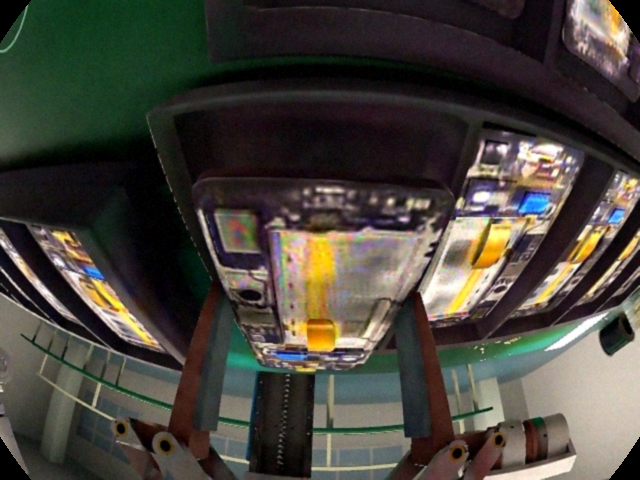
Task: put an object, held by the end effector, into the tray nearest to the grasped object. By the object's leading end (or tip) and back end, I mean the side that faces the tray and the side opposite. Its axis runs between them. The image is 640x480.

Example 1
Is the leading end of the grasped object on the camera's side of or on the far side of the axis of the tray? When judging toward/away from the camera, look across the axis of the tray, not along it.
Far side

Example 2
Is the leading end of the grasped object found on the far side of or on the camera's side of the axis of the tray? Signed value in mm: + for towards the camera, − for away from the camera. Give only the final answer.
-7.9

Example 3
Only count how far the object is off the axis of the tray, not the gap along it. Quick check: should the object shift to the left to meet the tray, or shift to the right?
It should shift to the right.

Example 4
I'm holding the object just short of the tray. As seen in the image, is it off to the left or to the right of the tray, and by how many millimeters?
To the left, 2.0 mm

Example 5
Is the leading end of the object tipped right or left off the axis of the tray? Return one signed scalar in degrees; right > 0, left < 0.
-2

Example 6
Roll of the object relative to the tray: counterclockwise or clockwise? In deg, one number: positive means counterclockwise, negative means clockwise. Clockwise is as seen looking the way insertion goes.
-3

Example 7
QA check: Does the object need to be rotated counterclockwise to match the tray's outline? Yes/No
Yes
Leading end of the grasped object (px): [315, 315]
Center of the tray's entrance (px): [320, 288]
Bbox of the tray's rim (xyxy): [171, 114, 472, 349]
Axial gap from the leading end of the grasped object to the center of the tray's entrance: 10.9 mm
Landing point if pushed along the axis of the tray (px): [315, 296]
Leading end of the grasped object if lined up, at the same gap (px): [319, 307]
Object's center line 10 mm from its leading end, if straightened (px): [314, 333]
